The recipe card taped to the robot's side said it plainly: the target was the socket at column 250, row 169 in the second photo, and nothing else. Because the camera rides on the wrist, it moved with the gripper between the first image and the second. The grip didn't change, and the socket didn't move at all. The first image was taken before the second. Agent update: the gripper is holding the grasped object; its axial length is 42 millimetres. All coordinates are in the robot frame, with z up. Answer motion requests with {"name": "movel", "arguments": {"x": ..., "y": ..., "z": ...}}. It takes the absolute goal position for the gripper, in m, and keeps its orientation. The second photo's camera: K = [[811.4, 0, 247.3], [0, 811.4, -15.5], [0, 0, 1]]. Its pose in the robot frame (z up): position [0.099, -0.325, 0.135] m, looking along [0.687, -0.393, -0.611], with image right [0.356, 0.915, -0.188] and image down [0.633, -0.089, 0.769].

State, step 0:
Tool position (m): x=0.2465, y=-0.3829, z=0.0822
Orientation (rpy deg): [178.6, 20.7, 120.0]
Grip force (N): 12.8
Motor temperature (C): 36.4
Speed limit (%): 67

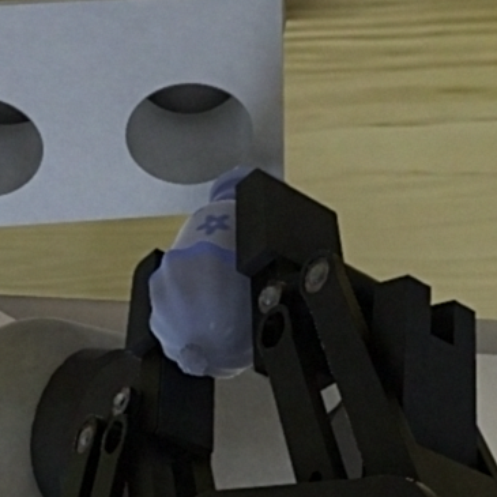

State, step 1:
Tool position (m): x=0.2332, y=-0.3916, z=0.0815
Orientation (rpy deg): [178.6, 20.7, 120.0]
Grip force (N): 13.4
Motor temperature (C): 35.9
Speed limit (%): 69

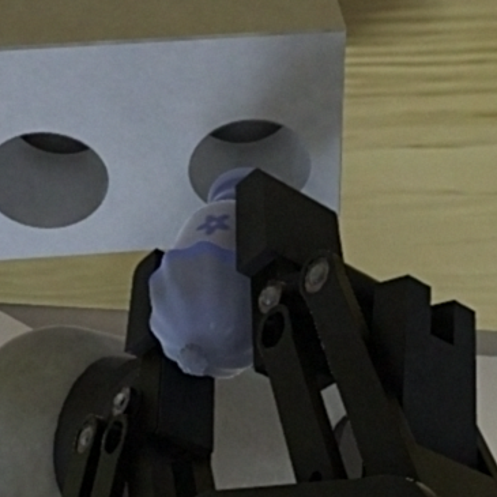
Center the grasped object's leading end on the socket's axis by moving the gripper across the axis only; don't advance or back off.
{"name": "movel", "arguments": {"x": 0.2328, "y": -0.3919, "z": 0.0815}}

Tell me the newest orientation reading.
[178.6, 20.7, 120.0]

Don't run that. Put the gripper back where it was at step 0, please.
{"name": "movel", "arguments": {"x": 0.2465, "y": -0.3829, "z": 0.0822}}
